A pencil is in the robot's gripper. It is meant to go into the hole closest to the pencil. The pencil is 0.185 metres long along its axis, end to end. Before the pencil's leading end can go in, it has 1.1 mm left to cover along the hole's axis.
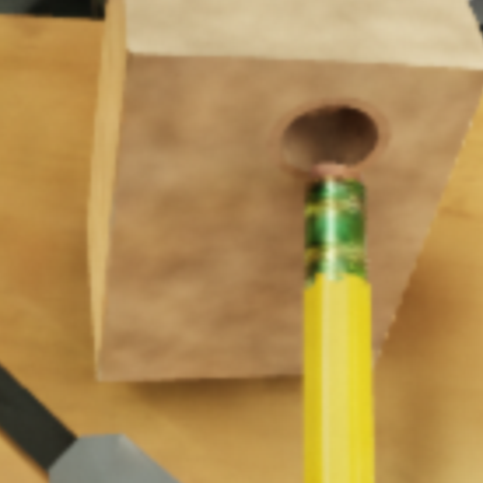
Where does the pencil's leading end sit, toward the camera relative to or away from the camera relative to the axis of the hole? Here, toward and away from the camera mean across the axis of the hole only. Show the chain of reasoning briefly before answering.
Leading end at x=335, y=165, hole at x=329, y=140
Gap along the axis ≈ 1.1 mm
Pushed straight in, it lands at x=334, y=159
Its miss has a component of 19.7 px away from the camera
Scale that way ≈ 4.95 px/mm
Offset = 19.7 / 4.95 = 4.0 mm
Answer: away
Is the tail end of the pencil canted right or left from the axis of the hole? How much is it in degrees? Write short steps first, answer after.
Leading end at x=335, y=165
30 mm back along its center line: x=336, y=368
If it were straight, that would be at x=379, y=337
The difference has a component of 50.6 px left
At about 7.9 px/mm, that's 50.6 / 7.9 = 6.4 mm
Its tail end leans asin(6.4 / 30) = 12° that way, so its leading end points right
Answer: left, 12°
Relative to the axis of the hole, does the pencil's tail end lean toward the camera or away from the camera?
away
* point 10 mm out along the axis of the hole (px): x=342, y=193
